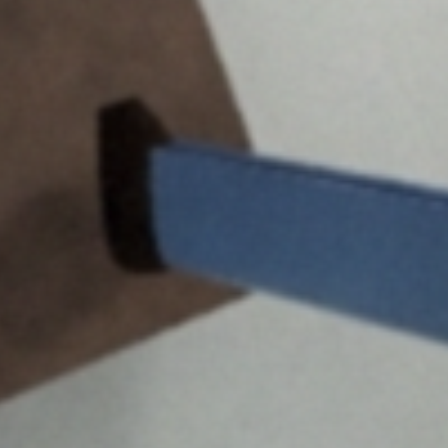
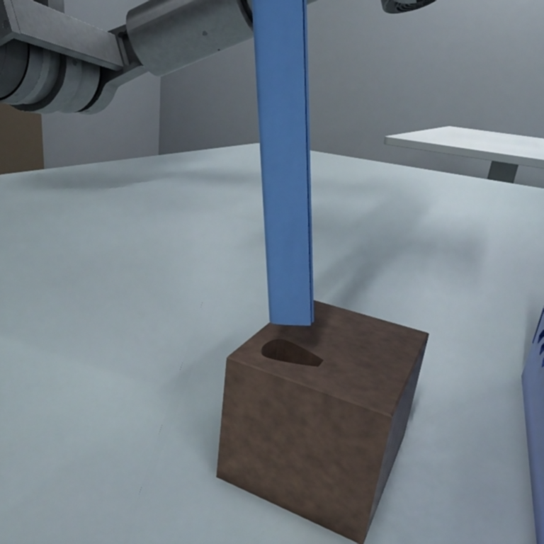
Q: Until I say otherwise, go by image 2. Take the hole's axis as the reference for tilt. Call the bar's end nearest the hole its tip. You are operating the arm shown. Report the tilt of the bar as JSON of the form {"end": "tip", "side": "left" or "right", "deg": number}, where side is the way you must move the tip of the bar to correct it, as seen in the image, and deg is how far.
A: {"end": "tip", "side": "left", "deg": 9.0}
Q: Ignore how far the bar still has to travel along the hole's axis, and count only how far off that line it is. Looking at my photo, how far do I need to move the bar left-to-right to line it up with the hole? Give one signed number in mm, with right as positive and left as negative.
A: +2 mm
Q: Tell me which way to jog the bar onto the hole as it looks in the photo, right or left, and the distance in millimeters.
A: Right, 2 millimeters
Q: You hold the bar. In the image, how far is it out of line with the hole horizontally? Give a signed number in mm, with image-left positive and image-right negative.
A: +2 mm
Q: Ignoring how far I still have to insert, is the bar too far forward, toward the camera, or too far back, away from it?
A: It's too far back.
